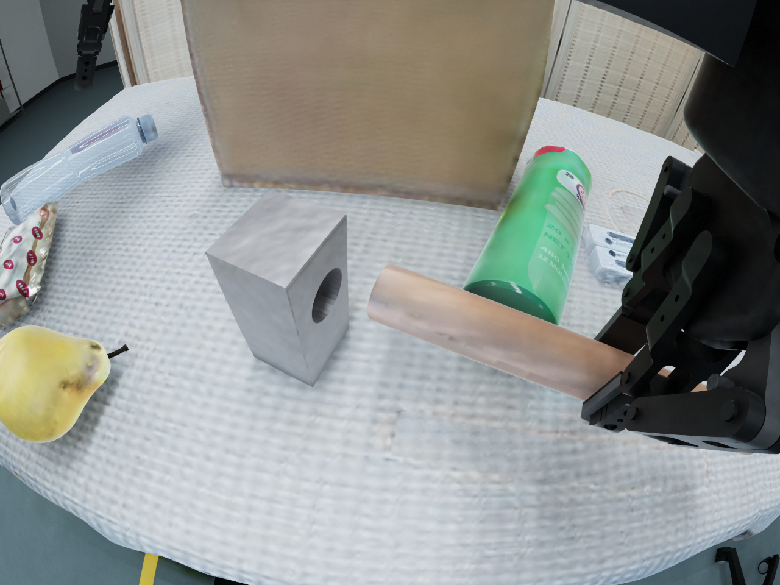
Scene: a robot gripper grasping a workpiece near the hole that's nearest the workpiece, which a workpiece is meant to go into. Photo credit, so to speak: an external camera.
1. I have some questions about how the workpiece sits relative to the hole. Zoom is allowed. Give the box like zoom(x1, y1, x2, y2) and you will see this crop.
zoom(280, 90, 610, 420)
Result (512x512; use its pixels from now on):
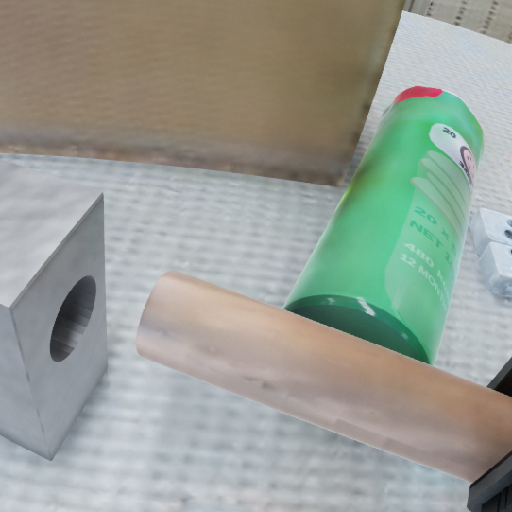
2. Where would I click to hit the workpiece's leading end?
[153, 311]
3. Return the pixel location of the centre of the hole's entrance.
[74, 319]
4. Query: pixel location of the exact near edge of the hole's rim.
[57, 314]
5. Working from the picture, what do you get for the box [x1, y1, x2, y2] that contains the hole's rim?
[49, 275, 96, 362]
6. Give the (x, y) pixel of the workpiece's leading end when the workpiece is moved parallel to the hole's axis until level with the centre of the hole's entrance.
[87, 285]
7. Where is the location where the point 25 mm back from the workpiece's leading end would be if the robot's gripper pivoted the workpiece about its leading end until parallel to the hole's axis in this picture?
[226, 340]
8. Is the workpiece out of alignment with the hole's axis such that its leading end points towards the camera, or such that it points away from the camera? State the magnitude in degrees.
Away, 1.4 deg
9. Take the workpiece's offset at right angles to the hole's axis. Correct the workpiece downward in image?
Yes
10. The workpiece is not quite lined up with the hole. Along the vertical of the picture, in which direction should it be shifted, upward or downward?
Downward
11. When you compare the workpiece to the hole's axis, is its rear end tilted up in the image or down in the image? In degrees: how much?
Up, 0.6 deg
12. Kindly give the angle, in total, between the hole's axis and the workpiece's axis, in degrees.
1.5 deg
